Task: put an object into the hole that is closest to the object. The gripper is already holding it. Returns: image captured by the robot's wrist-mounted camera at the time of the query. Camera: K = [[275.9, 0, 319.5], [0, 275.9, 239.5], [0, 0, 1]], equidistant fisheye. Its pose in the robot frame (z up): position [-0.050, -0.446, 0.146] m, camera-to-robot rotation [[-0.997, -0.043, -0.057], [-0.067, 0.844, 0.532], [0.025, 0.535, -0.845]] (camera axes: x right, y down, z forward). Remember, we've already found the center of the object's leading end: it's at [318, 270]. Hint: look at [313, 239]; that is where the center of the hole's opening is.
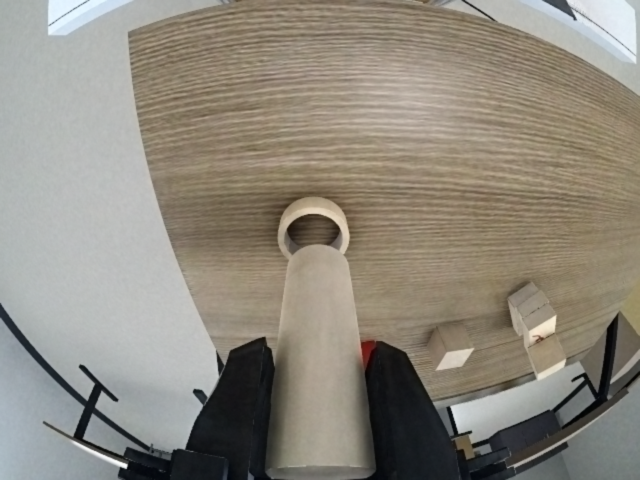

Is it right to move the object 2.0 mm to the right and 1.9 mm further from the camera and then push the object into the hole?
No. That move goes the wrong way. Shift the object 2.0 mm to the left and 1.9 mm further from the camera. Then slide it straight in.
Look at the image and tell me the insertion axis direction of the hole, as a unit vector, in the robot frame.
[0.00, 0.00, -1.00]
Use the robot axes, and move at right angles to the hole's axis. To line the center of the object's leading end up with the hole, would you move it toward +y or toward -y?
+y
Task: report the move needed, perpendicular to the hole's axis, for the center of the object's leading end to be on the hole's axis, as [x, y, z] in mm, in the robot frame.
[1.9, 2.0, 0.0]
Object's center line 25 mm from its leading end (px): [318, 307]
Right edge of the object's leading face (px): [348, 269]
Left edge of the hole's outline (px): [284, 240]
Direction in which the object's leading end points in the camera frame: [-0.01, -0.51, 0.86]
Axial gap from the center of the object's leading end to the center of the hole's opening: 29.7 mm
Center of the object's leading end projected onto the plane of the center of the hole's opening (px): [317, 237]
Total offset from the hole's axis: 2.8 mm
